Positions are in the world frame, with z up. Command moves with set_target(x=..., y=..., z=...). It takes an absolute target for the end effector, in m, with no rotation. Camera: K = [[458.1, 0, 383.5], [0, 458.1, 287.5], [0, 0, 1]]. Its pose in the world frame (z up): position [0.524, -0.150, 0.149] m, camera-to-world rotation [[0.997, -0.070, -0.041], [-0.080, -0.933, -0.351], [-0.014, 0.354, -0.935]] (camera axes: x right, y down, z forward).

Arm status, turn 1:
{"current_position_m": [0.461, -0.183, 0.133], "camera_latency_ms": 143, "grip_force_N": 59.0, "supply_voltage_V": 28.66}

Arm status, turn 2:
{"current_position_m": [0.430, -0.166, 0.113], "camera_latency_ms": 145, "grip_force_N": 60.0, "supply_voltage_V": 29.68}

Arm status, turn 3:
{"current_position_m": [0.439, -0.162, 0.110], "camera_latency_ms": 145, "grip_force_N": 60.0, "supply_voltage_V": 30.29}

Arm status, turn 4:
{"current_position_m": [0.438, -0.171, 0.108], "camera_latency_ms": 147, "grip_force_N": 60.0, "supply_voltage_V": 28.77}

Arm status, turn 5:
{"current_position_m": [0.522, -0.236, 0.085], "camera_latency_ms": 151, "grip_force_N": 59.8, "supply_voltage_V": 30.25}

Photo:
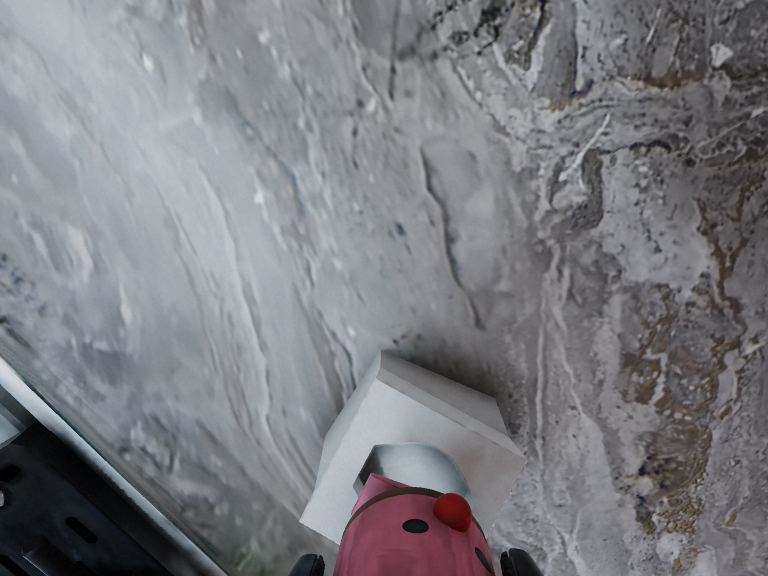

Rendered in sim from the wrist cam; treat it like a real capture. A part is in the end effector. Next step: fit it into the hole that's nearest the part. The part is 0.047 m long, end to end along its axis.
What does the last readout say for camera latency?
151 ms
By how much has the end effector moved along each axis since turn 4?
[0.084, -0.065, -0.023]
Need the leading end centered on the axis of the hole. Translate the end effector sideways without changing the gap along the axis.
set_target(x=0.522, y=-0.236, z=0.085)
